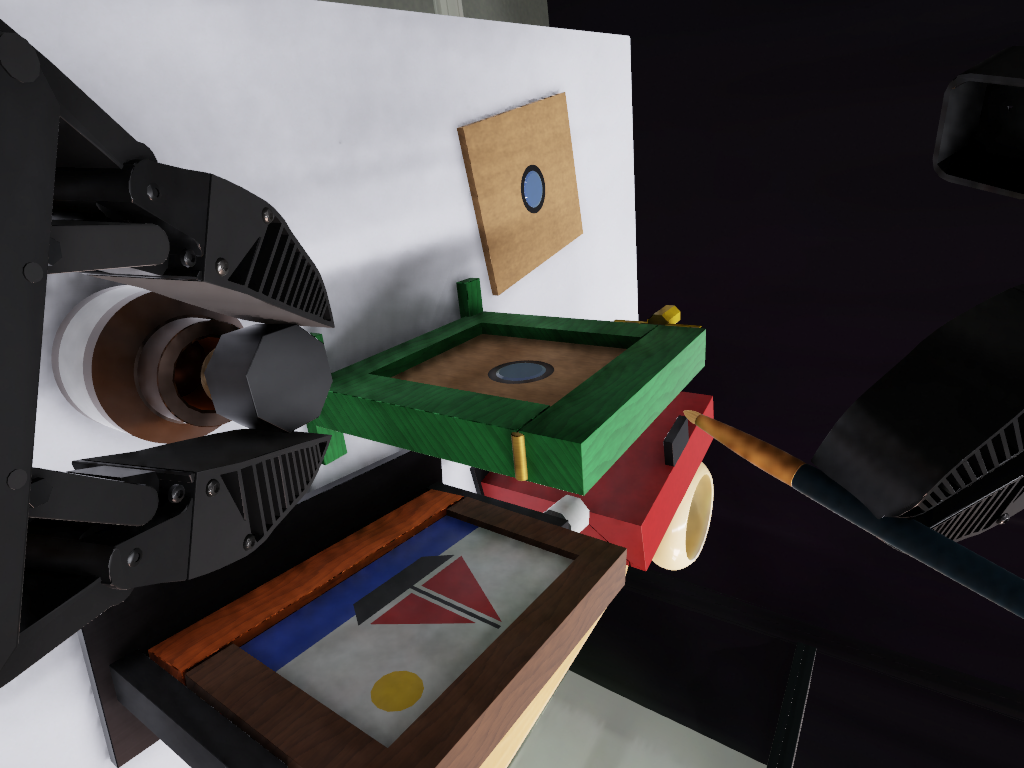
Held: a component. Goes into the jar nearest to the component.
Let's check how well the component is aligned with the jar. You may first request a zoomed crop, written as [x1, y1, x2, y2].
[110, 270, 330, 490]
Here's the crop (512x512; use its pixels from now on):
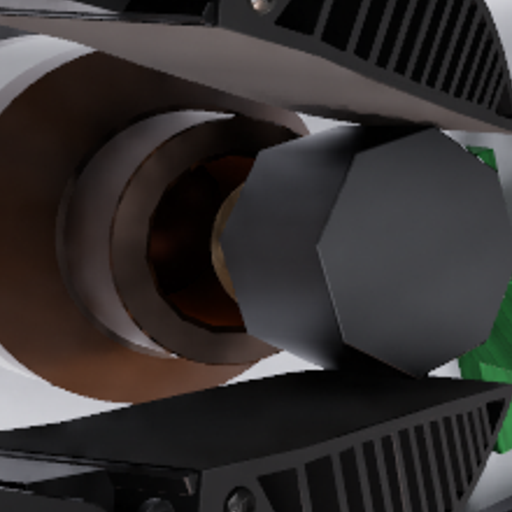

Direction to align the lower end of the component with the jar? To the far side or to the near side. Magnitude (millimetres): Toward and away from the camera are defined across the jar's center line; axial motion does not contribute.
3 mm to the near side

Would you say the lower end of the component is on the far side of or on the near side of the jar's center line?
Far side

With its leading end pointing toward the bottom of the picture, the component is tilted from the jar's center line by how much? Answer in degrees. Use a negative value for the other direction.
6

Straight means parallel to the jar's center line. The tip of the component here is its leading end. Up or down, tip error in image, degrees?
Down 6°

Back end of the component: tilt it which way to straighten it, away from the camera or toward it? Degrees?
Toward the camera, 4°

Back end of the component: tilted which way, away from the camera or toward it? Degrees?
Away from the camera, 4°
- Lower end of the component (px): (275, 244)
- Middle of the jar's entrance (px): (241, 242)
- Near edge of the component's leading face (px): (208, 228)
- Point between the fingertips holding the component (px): (427, 252)
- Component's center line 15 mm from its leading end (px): (350, 248)
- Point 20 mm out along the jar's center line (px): (328, 261)
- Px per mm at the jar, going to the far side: 7.1
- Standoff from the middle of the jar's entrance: 3 mm
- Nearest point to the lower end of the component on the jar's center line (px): (253, 244)
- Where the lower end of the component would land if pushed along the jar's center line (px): (264, 241)
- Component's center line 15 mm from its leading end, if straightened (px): (340, 258)
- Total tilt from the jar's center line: 7°
